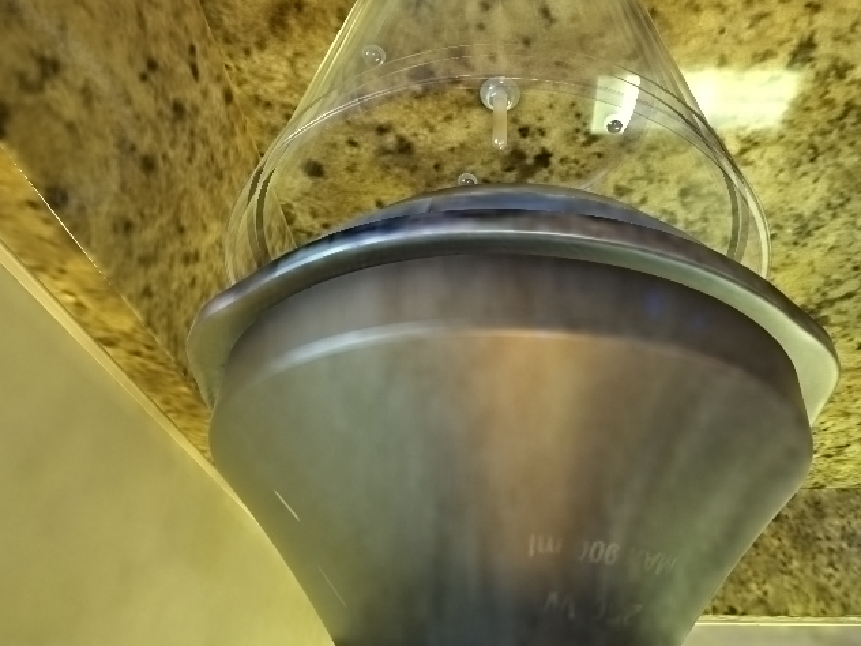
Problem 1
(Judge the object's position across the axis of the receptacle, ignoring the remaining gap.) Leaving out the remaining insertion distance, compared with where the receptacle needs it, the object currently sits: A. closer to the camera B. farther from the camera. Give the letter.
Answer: B
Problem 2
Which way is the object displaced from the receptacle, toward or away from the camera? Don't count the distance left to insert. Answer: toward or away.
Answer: away
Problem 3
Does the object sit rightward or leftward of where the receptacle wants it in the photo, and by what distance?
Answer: Rightward, 3.2 mm
